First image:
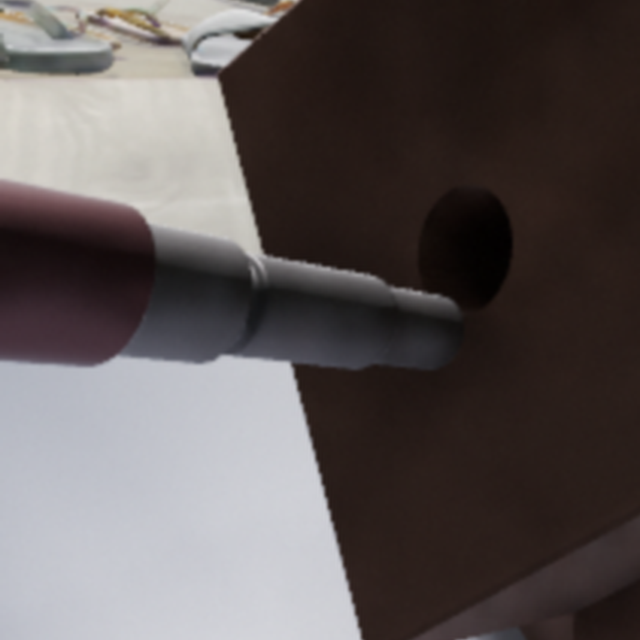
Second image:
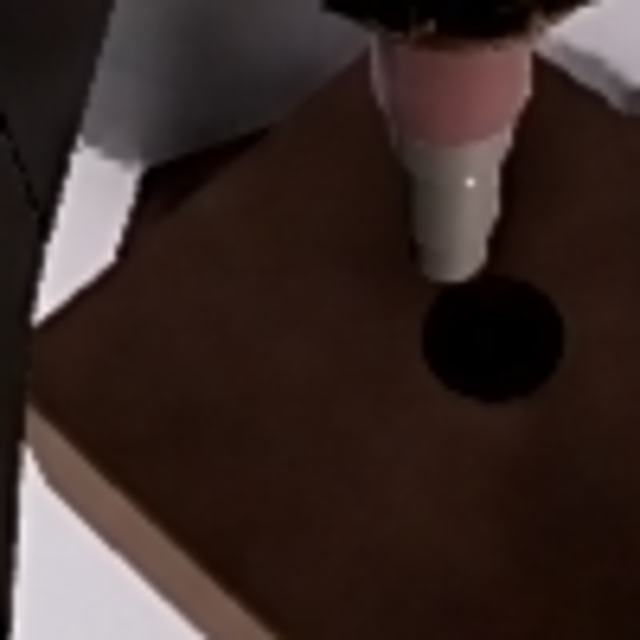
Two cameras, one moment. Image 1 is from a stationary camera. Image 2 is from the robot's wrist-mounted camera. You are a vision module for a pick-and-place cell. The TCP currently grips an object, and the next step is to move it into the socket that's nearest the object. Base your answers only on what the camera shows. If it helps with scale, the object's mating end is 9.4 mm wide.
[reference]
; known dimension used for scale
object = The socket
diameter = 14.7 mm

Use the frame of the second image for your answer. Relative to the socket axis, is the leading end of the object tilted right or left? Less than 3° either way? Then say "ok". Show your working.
Leading end at (448, 252)
30 mm back along its center line: (451, 100)
If it were straight, that would be at (444, 78)
The difference has a component of 7.3 px right
At about 11.16 px/mm, that's 7.3 / 11.16 = 0.7 mm
Its back end leans asin(0.7 / 30) = 1° that way, so its leading end points left
=> ok

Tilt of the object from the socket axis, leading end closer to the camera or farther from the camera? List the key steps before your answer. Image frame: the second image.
If it were straight, the object would be seen about 31° from end-on
It's seen about 27° from end-on
Its back end leans 31 - 27 = 4° closer to the camera, so its leading end points farther from the camera
=> Farther

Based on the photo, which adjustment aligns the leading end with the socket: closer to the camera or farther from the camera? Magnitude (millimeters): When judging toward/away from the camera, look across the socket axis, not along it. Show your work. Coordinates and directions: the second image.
The second image: leading end at (448, 252), socket at (493, 336)
The first image: leading end at (443, 334), socket at (463, 249)
Let g be the gap along the axis, d the offset away from the second image's camera, and s the offset to the right in the second image
s ≈ -4.7 mm
In the second image it looks 8.7 mm out along the axis: 0.48 g + 0.88 d + 0.02 s = 8.7
In the first image it looks 0.9 mm out along the axis: 0.76 g + 0.16 d + 0.63 s = 0.9
Solving: g = 3.4 mm, d = 8.2 mm
=> Closer, 8.2 mm
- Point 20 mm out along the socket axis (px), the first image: (290, 227)
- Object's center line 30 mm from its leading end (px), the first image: (146, 291)
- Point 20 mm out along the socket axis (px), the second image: (495, 234)
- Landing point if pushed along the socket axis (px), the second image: (448, 267)
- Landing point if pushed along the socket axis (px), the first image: (467, 335)

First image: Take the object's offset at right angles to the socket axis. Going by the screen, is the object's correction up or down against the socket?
The correction is up on the screen.
